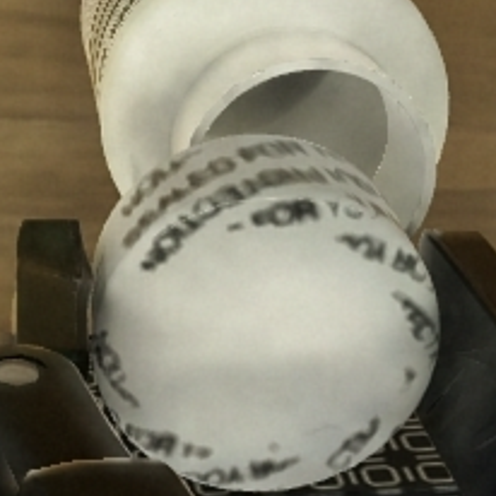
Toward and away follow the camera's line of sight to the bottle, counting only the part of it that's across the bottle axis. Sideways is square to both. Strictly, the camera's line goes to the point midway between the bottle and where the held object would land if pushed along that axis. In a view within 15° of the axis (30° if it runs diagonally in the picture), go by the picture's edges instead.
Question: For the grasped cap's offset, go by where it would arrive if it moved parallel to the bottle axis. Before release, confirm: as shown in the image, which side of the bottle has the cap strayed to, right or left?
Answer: Left
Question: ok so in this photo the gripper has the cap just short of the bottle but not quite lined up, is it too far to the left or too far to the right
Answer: too far to the left
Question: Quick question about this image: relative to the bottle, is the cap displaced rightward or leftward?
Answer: It's displaced leftward.
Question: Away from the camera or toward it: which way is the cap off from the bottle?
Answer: away
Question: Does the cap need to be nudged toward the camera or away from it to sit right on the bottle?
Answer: Toward it
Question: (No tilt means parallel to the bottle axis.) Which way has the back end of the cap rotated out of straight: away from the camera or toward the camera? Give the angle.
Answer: Away from the camera, 2.9°
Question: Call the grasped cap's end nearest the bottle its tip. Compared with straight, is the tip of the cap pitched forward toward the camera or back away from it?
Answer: The tip is pitched forward toward the camera.
